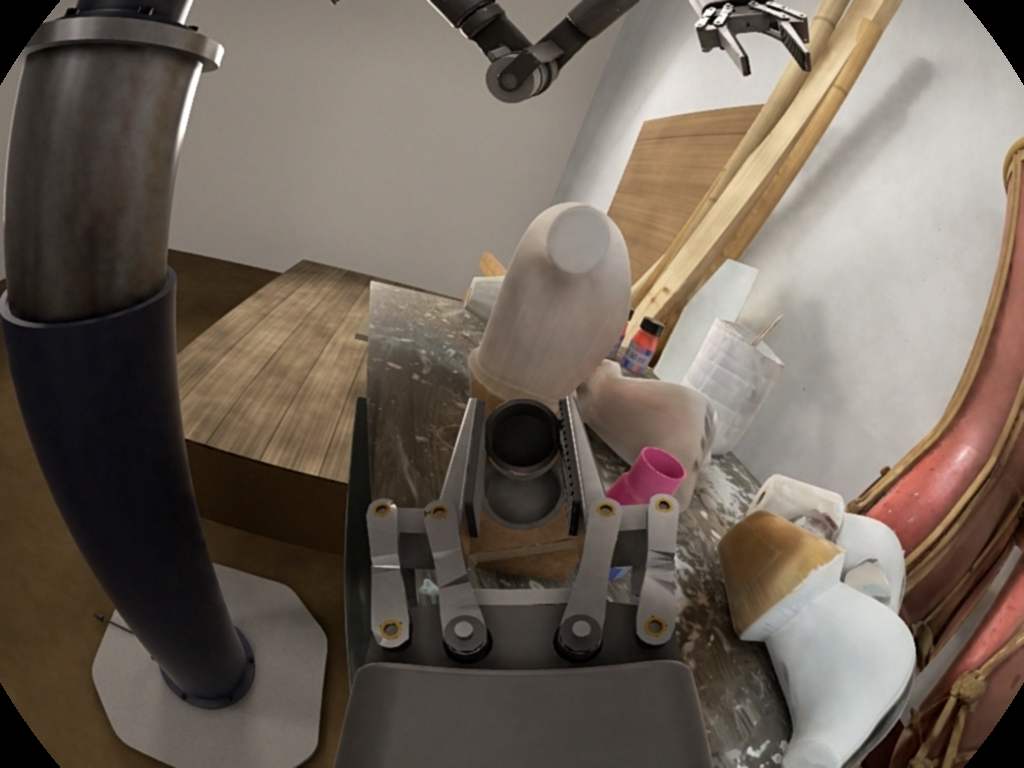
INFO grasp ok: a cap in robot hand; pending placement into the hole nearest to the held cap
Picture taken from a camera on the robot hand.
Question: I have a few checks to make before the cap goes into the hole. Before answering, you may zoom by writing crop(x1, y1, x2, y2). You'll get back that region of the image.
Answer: crop(410, 350, 640, 580)
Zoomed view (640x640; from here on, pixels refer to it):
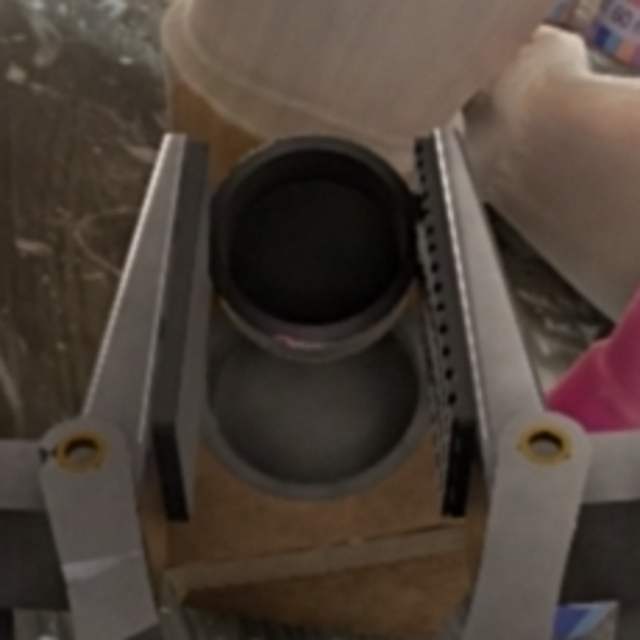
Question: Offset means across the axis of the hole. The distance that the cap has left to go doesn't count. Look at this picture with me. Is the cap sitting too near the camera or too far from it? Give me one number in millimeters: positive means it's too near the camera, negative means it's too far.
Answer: -18.3 mm
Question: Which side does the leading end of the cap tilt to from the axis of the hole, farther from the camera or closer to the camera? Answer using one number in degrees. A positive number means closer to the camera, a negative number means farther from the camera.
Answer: -8.6
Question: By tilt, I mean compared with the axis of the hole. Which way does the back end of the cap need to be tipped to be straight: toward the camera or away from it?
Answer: The back end needs to be tipped away from the camera.
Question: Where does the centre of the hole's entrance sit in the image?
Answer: (313, 380)
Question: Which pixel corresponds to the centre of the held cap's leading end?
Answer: (314, 264)
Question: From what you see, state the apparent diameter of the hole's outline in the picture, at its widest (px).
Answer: 215 px
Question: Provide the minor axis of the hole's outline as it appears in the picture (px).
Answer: 201 px
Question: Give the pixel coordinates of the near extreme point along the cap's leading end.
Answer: (332, 360)
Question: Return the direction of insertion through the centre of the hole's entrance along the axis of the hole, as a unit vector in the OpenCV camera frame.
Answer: [0.09, 0.54, 0.84]
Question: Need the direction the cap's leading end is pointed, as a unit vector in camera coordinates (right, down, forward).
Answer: [0.04, 0.42, 0.91]
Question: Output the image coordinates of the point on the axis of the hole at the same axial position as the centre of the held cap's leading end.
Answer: (309, 365)
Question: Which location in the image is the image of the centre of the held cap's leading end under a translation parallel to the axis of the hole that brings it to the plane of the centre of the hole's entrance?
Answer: (317, 282)
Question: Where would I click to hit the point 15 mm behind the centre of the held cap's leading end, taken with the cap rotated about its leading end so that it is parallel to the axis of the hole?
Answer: (308, 227)
